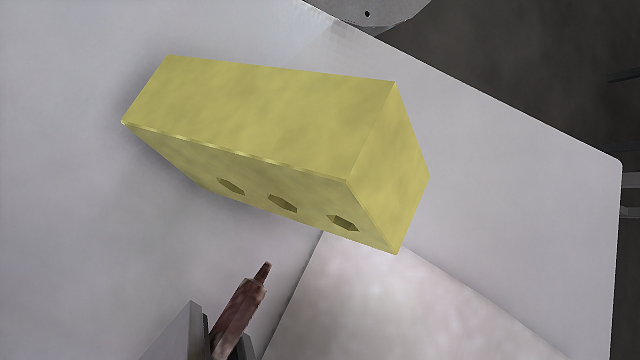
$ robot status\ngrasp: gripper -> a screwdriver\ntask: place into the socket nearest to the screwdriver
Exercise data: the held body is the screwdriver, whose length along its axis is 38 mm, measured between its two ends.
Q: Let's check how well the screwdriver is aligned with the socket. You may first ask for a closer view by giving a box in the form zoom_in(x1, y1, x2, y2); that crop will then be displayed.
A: zoom_in(160, 90, 430, 360)
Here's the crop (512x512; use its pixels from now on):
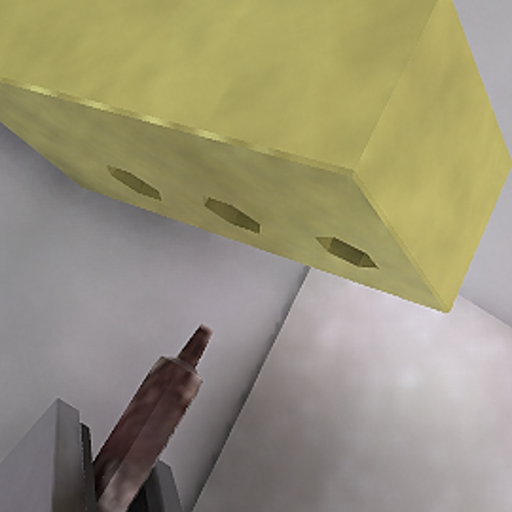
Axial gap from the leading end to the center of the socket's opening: 16.8 mm
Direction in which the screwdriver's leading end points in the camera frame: [0.49, -0.80, 0.35]
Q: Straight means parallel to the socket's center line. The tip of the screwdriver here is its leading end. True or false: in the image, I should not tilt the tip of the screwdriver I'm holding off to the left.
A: False
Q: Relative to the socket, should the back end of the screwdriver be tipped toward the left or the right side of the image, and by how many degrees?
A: Toward the right side, 4 degrees
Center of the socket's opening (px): (231, 215)
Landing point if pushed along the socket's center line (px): (258, 229)
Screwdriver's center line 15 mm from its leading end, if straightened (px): (158, 422)
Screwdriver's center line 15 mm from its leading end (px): (151, 419)
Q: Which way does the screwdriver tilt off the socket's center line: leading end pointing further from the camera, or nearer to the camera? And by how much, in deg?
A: 2° further
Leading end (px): (207, 327)
